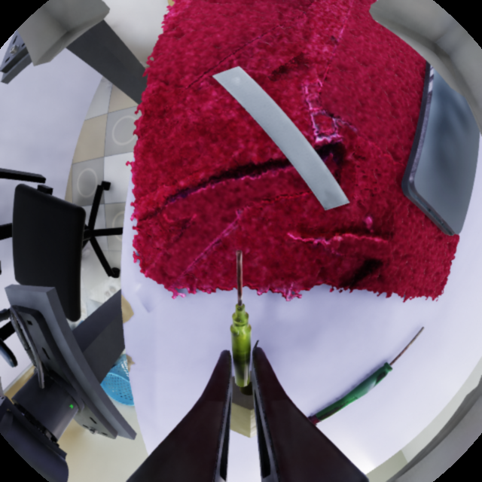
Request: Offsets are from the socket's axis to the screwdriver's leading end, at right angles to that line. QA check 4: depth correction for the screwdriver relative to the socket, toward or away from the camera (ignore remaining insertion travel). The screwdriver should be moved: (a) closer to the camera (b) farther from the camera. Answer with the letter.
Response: b
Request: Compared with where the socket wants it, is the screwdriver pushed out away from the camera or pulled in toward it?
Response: Pulled in
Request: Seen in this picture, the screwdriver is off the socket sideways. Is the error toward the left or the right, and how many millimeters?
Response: Toward the left, 4.0 mm
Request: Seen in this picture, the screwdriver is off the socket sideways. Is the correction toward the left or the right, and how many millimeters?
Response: Toward the right, 4.0 mm
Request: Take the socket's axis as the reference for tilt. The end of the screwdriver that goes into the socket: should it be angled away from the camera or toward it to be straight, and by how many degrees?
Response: Toward the camera, 12°
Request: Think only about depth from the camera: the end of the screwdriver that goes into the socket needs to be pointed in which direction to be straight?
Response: Toward the camera
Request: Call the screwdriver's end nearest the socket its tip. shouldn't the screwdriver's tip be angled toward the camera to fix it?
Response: yes
